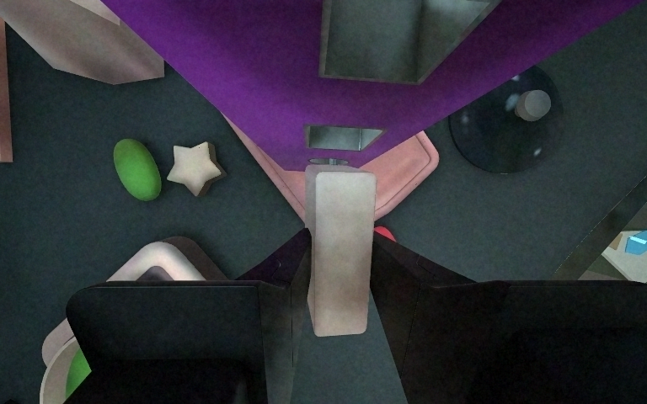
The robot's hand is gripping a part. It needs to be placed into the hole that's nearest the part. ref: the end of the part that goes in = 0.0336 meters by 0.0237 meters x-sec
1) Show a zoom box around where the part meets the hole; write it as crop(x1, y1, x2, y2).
crop(160, 64, 500, 404)
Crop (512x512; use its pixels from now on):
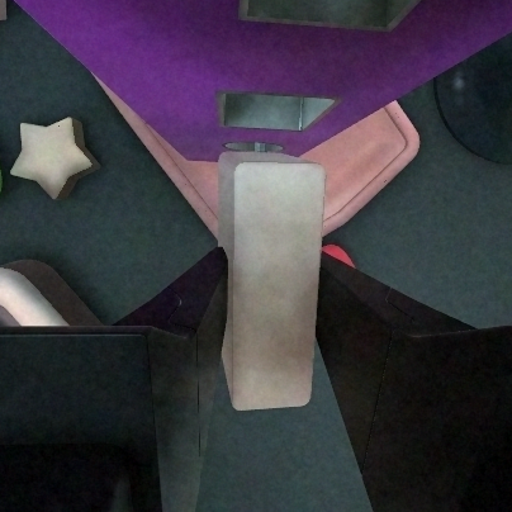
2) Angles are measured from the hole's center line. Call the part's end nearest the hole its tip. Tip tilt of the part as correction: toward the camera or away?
As correction, the tip should be tilted 12° away from the camera.
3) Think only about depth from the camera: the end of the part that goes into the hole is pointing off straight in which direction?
Toward the camera
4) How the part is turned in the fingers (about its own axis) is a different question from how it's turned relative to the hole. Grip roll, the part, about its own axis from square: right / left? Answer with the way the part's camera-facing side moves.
Right
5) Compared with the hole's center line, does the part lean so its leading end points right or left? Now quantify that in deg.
Left, 1°
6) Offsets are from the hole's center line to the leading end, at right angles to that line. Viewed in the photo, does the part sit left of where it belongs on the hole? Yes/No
Yes
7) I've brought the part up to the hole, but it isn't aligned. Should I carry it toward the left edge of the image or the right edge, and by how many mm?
The right edge, 0.6 mm
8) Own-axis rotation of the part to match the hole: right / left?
Left
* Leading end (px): (265, 155)
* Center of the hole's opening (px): (270, 115)
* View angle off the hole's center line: 76°
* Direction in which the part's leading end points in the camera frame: [0.03, -0.97, -0.24]
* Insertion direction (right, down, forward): [0.05, -1.00, -0.03]
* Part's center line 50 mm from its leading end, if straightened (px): (256, 330)
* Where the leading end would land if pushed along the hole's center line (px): (267, 116)
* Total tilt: 12°
